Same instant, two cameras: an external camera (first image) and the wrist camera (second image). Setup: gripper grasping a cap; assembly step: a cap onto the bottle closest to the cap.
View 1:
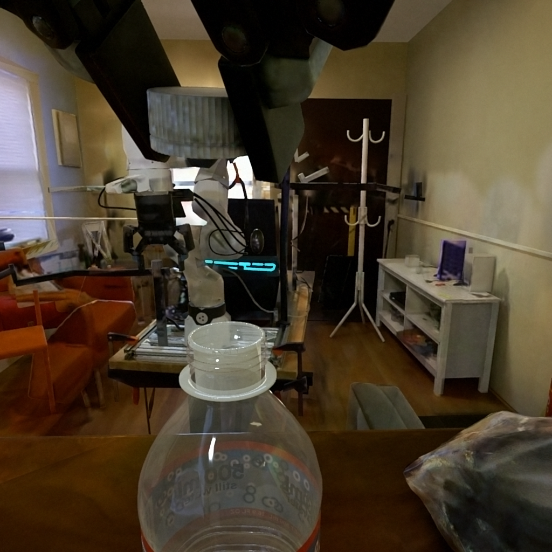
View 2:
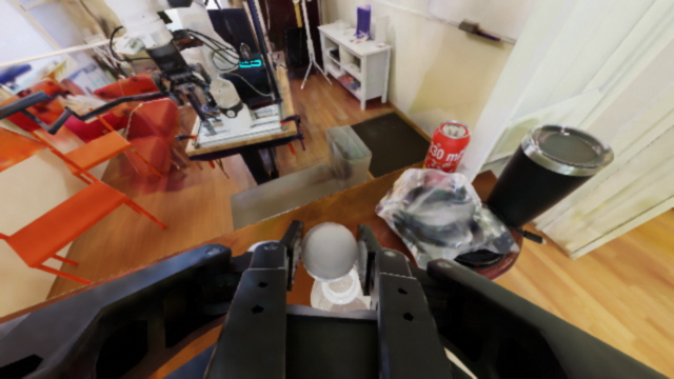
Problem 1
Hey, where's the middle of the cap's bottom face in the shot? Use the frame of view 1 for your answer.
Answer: x=206, y=147
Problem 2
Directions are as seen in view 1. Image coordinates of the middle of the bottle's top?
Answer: x=227, y=334
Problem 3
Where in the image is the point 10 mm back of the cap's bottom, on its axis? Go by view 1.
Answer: x=205, y=109
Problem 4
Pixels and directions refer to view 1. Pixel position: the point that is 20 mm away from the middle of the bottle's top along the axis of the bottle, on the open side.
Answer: x=225, y=274
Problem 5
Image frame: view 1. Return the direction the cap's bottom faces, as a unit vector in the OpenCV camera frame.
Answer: [-0.05, 0.88, 0.48]
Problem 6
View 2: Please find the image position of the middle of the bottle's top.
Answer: x=339, y=278
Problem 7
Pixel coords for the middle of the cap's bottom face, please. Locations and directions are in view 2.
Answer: x=328, y=254
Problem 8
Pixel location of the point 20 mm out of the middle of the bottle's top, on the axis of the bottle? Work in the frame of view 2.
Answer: x=337, y=268
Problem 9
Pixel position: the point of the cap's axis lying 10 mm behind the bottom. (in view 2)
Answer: x=329, y=250
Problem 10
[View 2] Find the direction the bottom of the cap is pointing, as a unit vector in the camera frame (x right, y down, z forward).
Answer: [-0.05, 0.45, 0.89]
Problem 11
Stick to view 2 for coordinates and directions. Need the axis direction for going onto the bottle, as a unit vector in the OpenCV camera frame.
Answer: [0.08, 0.64, 0.76]
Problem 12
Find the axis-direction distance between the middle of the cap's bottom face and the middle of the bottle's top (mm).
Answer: 57.8 mm
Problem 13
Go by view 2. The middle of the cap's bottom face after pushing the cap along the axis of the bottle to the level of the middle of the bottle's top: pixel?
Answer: x=337, y=285
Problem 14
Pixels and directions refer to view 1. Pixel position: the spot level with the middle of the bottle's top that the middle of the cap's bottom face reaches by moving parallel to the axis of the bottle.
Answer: x=213, y=339
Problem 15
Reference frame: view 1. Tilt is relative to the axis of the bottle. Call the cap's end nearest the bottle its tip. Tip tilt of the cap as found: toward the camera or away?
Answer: As found, the tip is tilted 15° away from the camera.
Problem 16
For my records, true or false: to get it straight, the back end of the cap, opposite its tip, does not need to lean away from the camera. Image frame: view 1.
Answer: False
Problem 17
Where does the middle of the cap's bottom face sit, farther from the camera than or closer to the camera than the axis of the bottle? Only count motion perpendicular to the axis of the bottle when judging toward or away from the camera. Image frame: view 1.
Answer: closer
